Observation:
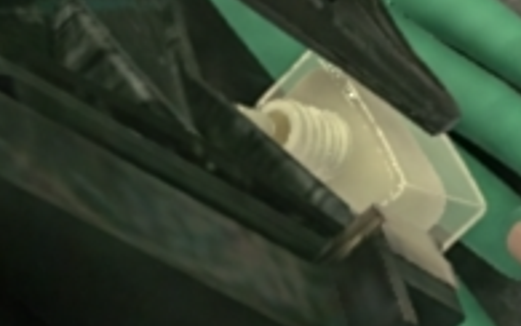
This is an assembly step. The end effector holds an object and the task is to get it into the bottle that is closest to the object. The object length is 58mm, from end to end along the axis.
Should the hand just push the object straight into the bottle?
Yes. It's lined up and straight, so push it straight in.
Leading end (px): (270, 128)
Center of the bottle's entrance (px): (274, 129)
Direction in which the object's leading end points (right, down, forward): [0.67, 0.30, 0.68]
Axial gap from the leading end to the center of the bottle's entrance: 1.3 mm
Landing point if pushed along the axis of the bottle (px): (275, 130)
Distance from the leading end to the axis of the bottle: 0.3 mm
